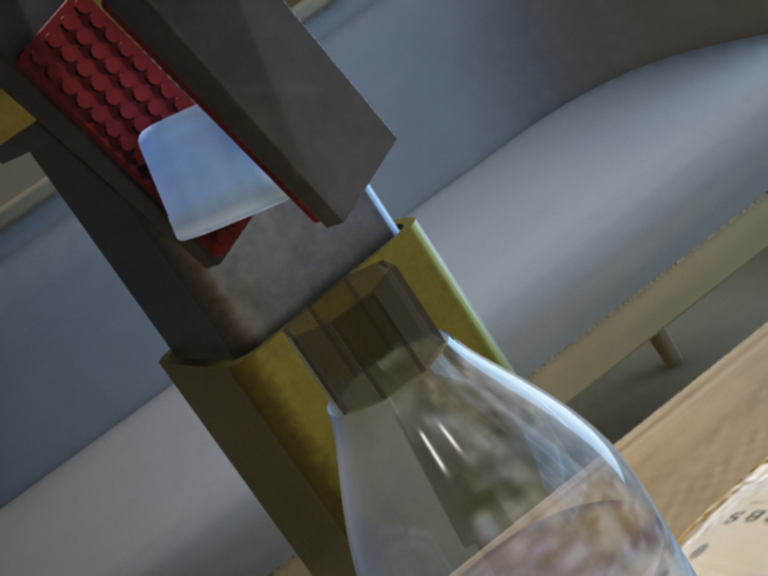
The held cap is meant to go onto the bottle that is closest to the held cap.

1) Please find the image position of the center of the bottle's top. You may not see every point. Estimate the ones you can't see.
(338,298)
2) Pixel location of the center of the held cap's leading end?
(255,211)
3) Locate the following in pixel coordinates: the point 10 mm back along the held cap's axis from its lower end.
(235,163)
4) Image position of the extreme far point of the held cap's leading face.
(253,210)
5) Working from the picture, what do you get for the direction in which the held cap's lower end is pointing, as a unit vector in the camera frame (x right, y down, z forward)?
[0.38, 0.92, 0.11]
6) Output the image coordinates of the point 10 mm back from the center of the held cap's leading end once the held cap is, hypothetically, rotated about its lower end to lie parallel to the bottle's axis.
(226,168)
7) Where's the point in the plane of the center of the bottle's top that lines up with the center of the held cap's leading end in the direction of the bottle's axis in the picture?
(320,308)
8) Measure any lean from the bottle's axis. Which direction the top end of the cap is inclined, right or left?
It is inclined to the right.
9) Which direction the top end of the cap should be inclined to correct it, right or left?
It should be inclined to the left.
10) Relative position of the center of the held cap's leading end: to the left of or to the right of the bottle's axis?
left
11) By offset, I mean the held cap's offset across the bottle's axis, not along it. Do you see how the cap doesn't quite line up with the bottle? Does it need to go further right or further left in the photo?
It needs to go further right.
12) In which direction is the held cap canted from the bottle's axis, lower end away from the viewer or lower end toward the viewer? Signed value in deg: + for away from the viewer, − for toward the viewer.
-8
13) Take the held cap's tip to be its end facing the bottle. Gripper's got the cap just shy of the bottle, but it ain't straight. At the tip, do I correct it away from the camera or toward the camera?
Away
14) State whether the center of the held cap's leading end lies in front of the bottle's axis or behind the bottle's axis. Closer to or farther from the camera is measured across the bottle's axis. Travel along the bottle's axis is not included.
behind
